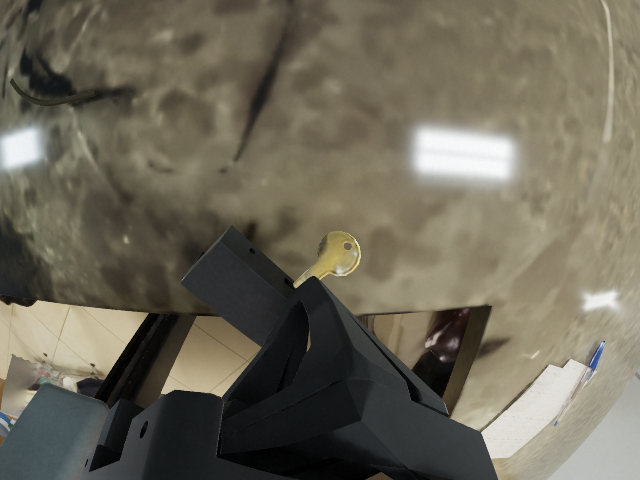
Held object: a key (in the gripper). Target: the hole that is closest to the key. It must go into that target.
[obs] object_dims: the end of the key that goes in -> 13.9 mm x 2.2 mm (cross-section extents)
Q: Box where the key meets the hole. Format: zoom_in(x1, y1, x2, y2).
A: zoom_in(260, 210, 390, 340)
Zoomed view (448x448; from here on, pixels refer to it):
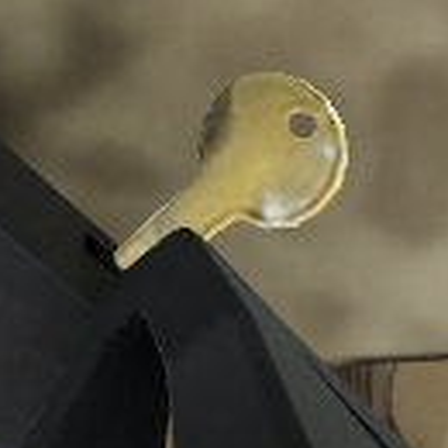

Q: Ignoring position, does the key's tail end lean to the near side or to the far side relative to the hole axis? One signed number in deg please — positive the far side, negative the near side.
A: 9

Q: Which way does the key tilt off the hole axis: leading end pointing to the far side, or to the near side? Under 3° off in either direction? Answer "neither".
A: near side

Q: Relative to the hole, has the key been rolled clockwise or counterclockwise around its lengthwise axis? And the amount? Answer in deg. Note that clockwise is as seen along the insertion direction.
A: clockwise, 19°

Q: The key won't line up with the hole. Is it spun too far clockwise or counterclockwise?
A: It's spun 19° too far clockwise.

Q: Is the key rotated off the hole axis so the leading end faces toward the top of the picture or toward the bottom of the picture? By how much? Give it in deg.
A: down, 6°

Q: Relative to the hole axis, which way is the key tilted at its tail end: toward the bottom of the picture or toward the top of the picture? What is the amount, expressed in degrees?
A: up, 6°

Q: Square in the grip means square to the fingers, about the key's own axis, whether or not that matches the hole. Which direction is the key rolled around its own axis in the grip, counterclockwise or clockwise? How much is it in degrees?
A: clockwise, 26°

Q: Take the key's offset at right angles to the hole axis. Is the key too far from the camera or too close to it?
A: Too close to the camera, by 5.2 mm.

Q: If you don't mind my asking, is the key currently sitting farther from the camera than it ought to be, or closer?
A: closer

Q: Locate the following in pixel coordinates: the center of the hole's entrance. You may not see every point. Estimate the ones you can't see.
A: x=123, y=273

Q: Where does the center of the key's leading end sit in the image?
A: x=128, y=274

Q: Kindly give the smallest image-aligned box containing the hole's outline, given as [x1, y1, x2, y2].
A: [81, 231, 164, 315]

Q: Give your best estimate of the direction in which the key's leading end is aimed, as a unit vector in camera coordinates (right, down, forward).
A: [-0.71, 0.65, 0.27]

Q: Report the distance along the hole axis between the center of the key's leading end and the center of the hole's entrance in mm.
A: 4.0 mm

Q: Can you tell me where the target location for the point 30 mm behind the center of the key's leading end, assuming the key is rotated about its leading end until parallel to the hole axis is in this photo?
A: x=304, y=153

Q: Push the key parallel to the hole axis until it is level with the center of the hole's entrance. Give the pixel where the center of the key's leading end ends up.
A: x=107, y=288

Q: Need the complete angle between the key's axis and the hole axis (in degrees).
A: 11°
